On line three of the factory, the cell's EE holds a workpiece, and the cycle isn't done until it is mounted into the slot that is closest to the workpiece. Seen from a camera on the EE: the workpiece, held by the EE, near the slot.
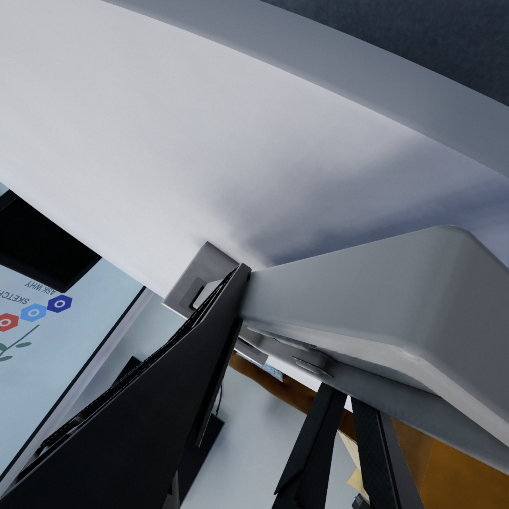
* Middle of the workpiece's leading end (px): (235, 317)
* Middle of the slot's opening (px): (228, 316)
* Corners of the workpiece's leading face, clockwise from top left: (208, 282), (274, 328), (261, 351), (192, 306)
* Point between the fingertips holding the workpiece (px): (298, 318)
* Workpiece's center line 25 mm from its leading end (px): (247, 320)
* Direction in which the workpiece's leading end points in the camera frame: [-0.35, 0.14, 0.93]
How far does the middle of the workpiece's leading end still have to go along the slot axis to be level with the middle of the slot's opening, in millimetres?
Can't tell exactly from this far: about 24 to 46 mm. A closer look would help.
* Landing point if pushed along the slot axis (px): (224, 316)
